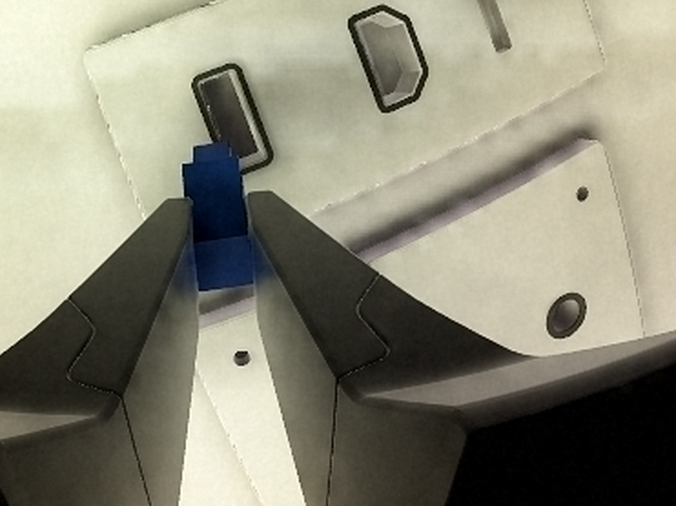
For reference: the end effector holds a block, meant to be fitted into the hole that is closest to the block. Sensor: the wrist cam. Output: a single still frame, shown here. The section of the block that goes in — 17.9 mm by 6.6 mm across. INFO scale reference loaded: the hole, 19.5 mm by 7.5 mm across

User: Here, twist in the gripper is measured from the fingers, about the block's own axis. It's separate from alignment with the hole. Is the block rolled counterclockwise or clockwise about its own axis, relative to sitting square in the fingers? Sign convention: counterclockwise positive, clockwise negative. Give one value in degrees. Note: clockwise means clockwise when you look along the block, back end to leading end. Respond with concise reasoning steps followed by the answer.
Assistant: Across its leading end, its midline runs from (201, 188) to (236, 182)
Square in the fingers, that would run from (201, 186) to (236, 184)
So it's rolled about 6° counterclockwise
Answer: +6

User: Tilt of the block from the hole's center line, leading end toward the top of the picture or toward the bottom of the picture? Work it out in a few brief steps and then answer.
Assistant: Leading end at (219, 185)
20 mm back along its center line: (221, 243)
If it were straight, that would be at (227, 206)
The difference has a component of 39.1 px toward the bottom of the picture
At about 6.05 px/mm, that's 39.1 / 6.05 = 6.5 mm
Its back end leans asin(6.5 / 20) = 19° that way, so its leading end points toward the top of the picture
Answer: up

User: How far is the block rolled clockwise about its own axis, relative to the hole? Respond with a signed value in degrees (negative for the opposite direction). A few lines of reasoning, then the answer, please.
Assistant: Across its leading end, its midline runs from (201, 188) to (236, 182)
Matched to the hole, that would run from (202, 190) to (235, 180)
So it's rolled about 10° clockwise
Answer: +10

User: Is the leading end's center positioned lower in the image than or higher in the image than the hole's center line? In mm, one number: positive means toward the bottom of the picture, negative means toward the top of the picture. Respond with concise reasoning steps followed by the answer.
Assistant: Leading end at (219, 185), hole at (232, 120)
Gap along the axis ≈ 12.9 mm
Pushed straight in, it lands at (215, 175)
Its miss has a component of 54.7 px toward the bottom of the picture
Scale that way ≈ 4.75 px/mm
Offset = 54.7 / 4.75 = 11.5 mm
Answer: +11.5

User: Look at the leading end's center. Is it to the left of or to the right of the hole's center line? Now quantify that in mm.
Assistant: 3.7 mm left
